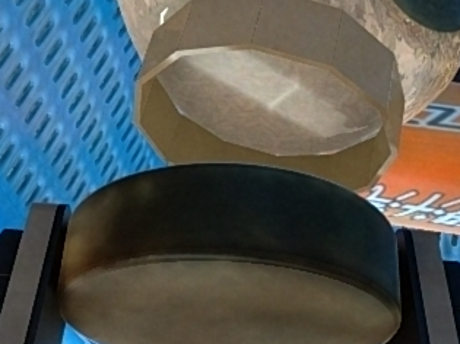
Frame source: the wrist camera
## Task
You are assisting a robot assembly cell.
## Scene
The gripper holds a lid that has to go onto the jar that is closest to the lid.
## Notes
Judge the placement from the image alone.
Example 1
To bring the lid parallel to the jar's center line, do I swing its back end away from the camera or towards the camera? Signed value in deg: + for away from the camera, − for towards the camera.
1
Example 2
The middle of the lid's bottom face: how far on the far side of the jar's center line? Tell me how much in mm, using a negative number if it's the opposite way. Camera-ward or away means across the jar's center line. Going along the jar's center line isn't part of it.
0.7
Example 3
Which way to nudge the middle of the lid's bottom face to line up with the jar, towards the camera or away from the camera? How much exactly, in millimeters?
0.7 mm towards
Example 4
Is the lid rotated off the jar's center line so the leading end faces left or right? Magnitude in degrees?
10° left
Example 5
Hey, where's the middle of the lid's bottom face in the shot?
(231, 245)
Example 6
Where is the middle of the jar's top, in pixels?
(259, 137)
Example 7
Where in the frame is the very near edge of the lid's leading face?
(250, 160)
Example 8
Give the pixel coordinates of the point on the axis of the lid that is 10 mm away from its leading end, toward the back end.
(228, 291)
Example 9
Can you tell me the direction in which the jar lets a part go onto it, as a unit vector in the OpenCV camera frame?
[0.22, -0.88, 0.43]
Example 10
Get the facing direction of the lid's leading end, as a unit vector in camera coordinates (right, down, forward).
[0.06, -0.89, 0.44]
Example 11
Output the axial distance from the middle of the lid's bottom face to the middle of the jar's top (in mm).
26.8
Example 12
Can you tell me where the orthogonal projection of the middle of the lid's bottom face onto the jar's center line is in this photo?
(234, 244)
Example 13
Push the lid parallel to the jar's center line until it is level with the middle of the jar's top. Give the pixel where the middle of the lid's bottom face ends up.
(256, 138)
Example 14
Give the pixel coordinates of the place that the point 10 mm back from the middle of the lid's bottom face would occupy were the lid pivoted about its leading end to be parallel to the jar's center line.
(220, 290)
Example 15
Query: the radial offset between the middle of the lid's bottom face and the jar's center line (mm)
0.9
